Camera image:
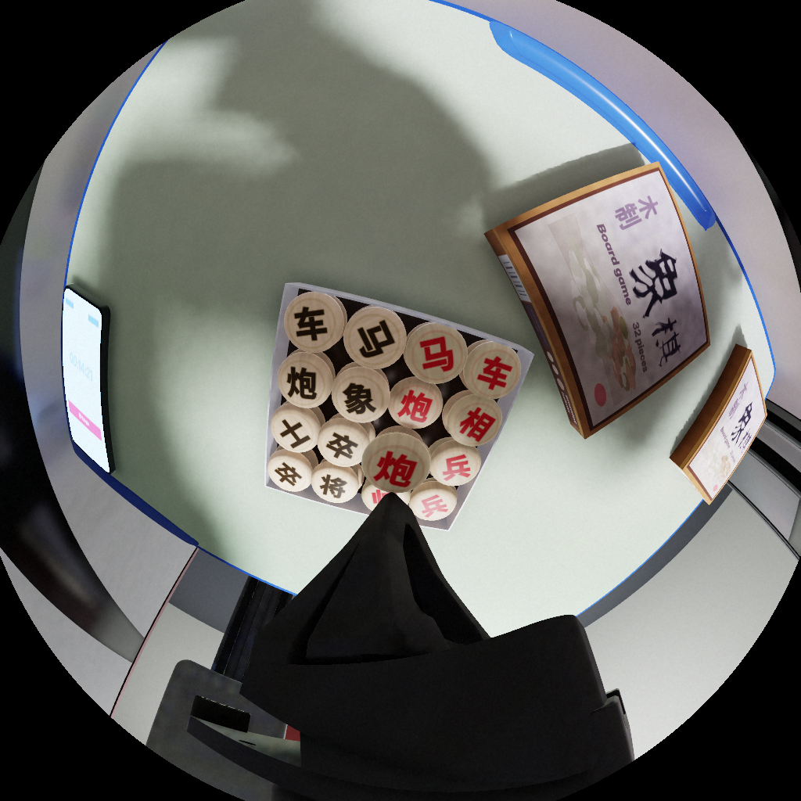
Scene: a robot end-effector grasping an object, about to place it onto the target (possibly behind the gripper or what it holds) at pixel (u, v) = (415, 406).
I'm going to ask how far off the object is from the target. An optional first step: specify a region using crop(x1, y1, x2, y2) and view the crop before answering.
crop(330, 370, 510, 550)
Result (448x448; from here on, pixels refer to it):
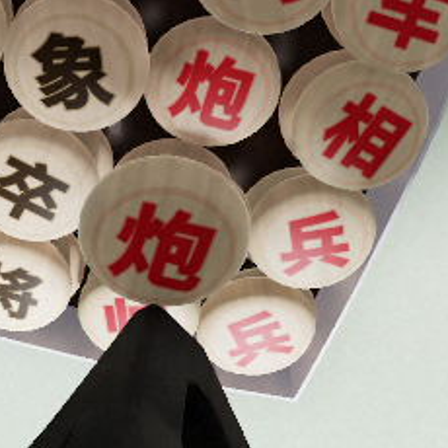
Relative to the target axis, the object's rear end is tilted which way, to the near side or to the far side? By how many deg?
0 degrees
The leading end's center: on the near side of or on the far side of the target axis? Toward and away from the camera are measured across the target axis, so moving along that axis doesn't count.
far side
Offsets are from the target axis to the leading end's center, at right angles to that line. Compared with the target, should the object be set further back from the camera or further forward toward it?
Further forward
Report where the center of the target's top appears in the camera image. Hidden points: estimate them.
(212, 91)
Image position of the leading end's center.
(165, 219)
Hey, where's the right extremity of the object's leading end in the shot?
(244, 219)
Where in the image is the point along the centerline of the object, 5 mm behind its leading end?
(164, 237)
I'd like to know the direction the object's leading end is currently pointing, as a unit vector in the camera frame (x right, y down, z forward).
[0.02, -0.39, 0.92]
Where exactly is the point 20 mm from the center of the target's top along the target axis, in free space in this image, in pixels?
(216, 141)
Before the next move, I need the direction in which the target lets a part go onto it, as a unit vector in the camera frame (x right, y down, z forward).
[0.02, -0.39, 0.92]
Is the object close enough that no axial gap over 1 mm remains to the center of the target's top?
no
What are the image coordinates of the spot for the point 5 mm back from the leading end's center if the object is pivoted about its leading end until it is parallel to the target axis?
(164, 237)
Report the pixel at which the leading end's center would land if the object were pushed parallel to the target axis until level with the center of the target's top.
(169, 133)
